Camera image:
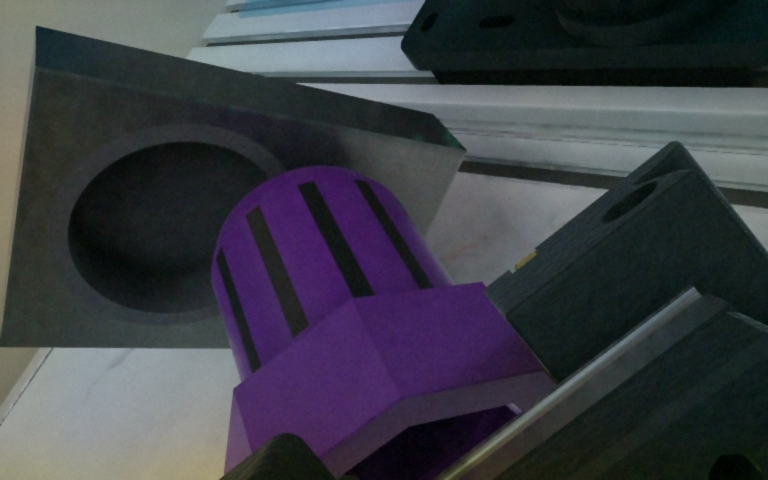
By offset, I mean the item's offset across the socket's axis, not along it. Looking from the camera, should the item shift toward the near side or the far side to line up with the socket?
Near side

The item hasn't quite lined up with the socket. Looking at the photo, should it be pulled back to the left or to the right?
It should be pulled back to the left.

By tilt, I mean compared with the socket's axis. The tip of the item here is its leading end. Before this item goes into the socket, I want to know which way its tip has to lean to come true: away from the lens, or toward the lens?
Away from the lens
